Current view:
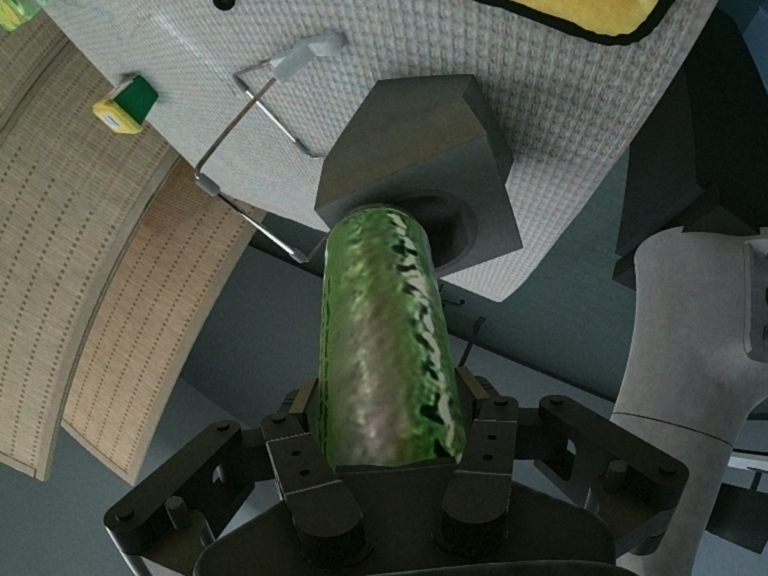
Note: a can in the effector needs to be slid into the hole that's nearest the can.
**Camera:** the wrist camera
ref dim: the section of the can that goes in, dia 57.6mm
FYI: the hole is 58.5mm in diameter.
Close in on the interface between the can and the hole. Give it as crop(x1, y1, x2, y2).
crop(190, 156, 610, 576)
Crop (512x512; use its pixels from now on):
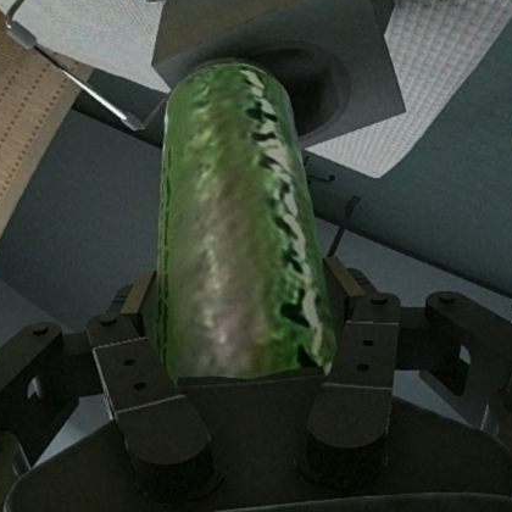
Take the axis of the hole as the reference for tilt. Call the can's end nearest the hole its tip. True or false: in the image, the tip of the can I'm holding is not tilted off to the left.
False
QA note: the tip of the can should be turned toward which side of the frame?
Right
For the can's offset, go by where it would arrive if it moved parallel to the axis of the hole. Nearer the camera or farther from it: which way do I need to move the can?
Farther from it.
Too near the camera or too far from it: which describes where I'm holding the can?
Too near the camera.
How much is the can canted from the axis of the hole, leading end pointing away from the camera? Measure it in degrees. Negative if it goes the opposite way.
-1
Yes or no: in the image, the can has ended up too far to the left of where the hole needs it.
Yes
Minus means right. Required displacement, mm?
-26.4 mm
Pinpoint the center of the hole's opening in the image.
(283, 98)
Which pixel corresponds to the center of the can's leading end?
(227, 101)
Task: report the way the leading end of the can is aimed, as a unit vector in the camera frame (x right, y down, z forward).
[-0.06, -0.77, 0.64]
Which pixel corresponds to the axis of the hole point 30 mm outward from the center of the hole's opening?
(290, 144)
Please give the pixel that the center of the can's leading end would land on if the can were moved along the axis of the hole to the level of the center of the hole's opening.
(227, 96)
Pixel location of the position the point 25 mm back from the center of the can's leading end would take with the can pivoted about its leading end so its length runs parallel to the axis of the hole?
(228, 140)
